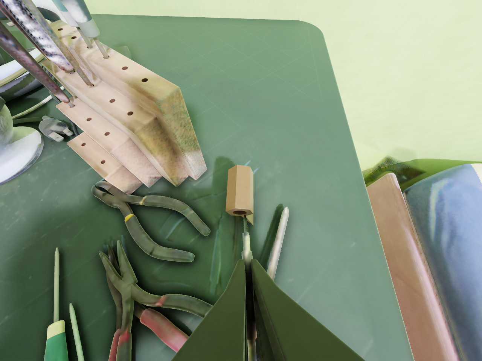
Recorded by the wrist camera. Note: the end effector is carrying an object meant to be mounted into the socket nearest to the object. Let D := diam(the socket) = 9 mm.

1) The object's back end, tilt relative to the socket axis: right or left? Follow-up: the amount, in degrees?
Right, 3.7°
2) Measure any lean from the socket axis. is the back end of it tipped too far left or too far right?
right
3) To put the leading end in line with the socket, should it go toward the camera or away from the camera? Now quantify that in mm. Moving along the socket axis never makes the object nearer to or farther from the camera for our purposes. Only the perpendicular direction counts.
Toward, 3.1 mm
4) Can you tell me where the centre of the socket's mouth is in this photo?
(239, 212)
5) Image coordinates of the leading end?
(244, 214)
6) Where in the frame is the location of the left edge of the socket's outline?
(232, 212)
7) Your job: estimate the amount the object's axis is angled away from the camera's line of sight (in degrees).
72.4°
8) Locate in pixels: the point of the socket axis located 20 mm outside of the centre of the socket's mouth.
(238, 245)
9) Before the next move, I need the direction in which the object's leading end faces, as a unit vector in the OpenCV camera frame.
[-0.04, -0.88, 0.48]
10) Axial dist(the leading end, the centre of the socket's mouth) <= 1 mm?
Yes
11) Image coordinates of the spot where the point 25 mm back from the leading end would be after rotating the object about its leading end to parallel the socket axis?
(244, 255)
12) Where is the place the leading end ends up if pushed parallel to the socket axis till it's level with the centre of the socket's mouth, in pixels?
(244, 214)
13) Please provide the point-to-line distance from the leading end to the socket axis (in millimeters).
4.6 mm
